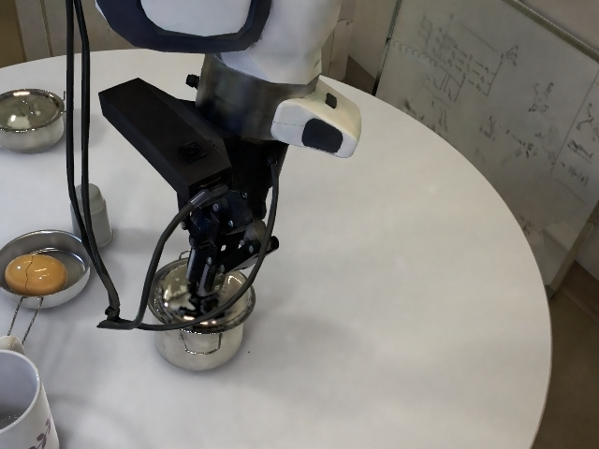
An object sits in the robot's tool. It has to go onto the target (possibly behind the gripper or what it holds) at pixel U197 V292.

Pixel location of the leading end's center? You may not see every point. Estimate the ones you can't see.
(205, 295)
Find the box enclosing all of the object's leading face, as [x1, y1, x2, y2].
[153, 260, 255, 334]
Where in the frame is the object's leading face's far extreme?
(204, 260)
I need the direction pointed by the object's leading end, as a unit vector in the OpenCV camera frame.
[-0.13, 0.76, 0.64]
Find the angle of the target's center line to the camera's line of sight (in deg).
42°
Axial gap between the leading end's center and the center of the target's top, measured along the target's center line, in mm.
4.7 mm
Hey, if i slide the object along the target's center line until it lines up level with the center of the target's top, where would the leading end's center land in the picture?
(205, 299)
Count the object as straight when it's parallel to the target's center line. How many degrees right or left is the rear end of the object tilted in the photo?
3° right.
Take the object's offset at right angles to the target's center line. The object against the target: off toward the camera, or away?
toward the camera
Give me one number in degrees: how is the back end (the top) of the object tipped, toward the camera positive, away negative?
-2°
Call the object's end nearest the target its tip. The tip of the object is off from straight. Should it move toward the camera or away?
away
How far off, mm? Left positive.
-7.5 mm
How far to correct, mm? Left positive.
7.5 mm
